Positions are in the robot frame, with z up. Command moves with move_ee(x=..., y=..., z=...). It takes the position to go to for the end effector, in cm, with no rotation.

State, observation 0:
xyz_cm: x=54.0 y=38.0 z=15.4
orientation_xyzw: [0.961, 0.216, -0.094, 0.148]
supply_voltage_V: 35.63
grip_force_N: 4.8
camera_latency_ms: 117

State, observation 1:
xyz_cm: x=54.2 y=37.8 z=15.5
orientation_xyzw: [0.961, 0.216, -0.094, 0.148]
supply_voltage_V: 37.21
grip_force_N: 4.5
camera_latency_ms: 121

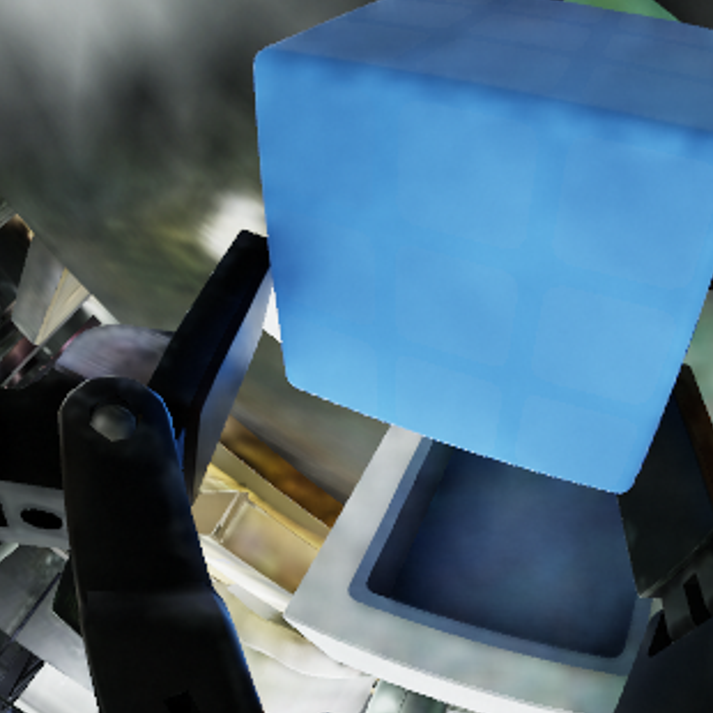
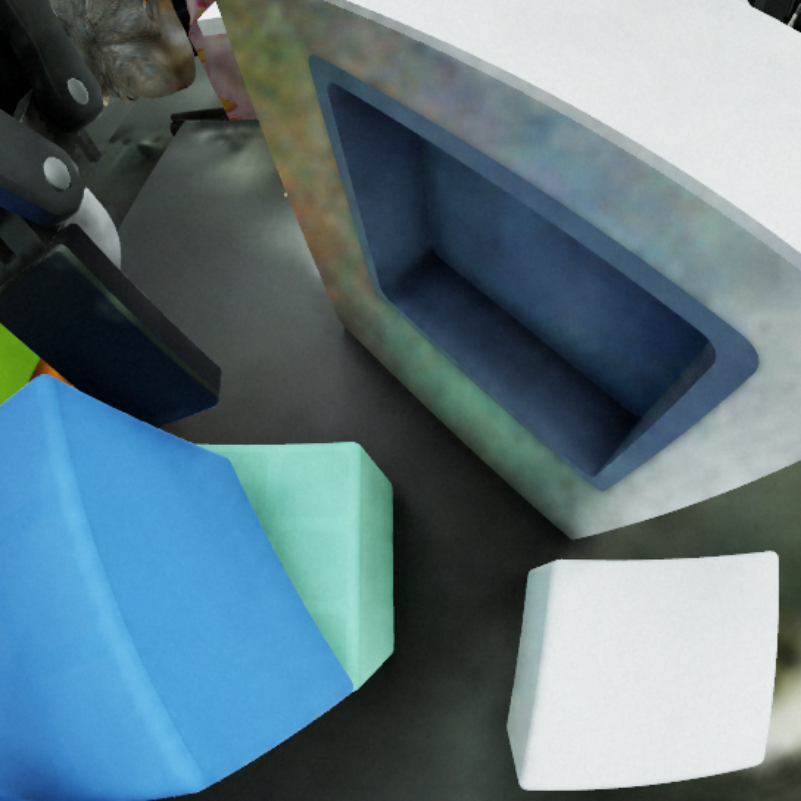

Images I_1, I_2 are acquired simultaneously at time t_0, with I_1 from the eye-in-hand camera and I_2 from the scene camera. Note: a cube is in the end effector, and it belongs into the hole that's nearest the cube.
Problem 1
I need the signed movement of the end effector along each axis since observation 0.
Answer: x=0.2 y=-0.2 z=0.1
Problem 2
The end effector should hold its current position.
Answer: move_ee(x=54.2, y=37.8, z=15.5)
